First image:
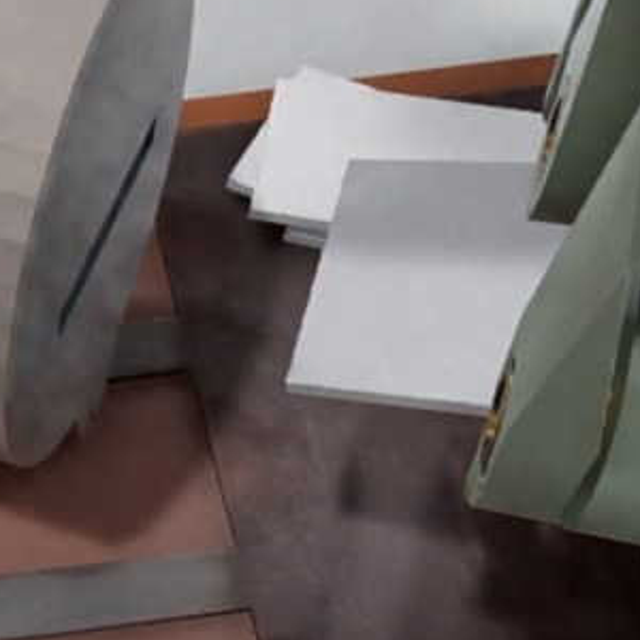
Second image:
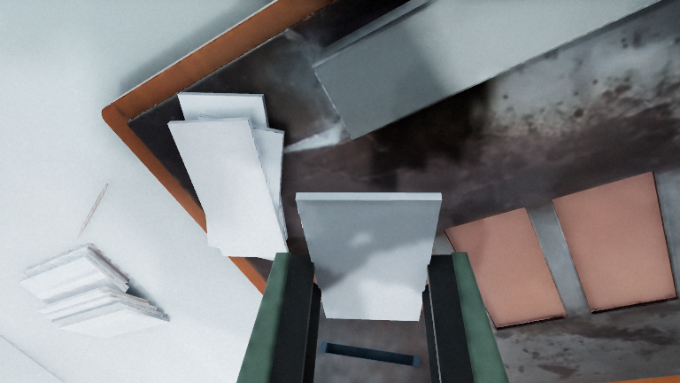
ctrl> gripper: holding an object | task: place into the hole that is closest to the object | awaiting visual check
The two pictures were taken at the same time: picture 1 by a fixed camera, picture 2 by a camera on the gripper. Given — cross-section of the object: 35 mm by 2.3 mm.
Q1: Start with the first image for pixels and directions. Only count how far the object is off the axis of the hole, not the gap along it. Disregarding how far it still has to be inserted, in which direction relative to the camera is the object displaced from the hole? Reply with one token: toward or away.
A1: toward

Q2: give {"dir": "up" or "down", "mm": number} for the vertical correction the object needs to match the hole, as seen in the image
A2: {"dir": "down", "mm": 1}

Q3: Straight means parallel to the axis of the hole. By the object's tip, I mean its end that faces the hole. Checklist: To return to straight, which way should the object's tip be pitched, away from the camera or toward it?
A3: The tip should be pitched 10° toward the camera.

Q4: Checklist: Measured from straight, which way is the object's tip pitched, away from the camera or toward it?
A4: The tip is pitched 10° away from the camera.

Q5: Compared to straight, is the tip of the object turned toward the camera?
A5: No

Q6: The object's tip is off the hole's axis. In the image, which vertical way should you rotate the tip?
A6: Up

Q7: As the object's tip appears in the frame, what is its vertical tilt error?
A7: Tip tilted down
